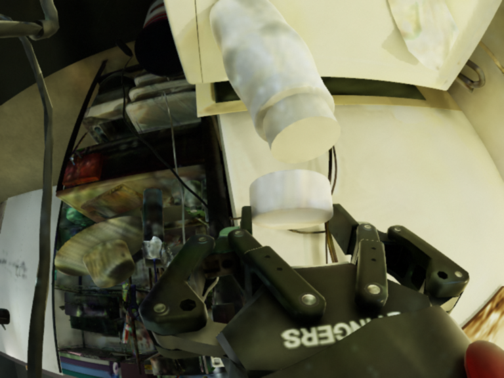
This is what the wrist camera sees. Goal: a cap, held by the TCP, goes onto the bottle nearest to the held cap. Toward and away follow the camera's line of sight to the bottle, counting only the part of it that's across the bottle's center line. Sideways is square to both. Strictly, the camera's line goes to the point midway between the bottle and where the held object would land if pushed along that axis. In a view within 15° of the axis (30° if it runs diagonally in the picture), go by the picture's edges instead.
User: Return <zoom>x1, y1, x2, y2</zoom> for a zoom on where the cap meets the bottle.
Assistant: <zoom>150, 90, 370, 310</zoom>
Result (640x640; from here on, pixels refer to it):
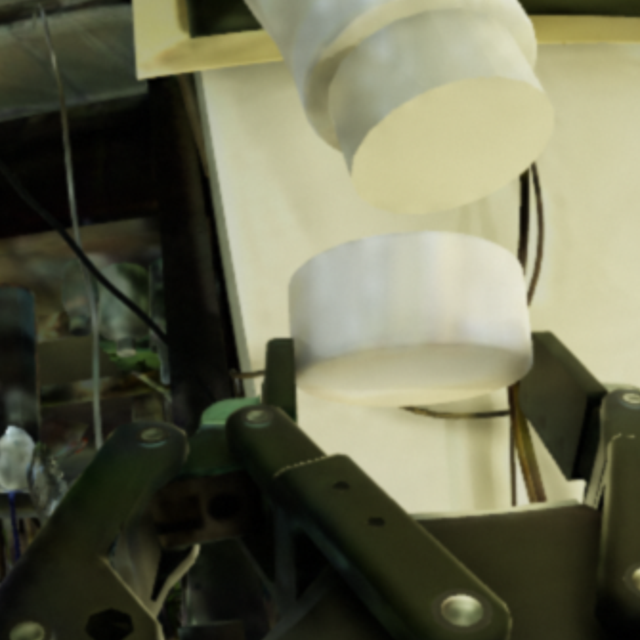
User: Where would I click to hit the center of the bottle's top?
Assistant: (456, 152)
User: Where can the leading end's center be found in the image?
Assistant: (405, 282)
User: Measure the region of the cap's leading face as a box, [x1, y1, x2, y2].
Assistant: [288, 227, 521, 323]
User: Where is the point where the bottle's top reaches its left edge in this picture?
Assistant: (354, 190)
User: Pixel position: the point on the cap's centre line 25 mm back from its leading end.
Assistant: (412, 375)
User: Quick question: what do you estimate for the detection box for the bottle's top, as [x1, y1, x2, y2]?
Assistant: [351, 76, 554, 214]
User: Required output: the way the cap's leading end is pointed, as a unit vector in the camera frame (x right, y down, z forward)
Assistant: [-0.01, -0.92, 0.39]
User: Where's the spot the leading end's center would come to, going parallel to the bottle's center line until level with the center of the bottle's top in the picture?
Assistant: (383, 213)
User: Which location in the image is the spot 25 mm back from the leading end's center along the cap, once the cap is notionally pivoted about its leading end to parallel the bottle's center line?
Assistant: (433, 370)
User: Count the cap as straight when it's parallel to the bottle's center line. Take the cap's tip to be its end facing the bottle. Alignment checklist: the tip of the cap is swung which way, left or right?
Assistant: right
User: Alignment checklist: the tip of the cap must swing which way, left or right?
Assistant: left
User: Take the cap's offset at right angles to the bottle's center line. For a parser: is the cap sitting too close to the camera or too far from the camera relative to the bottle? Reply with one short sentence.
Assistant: It is too far from the camera.
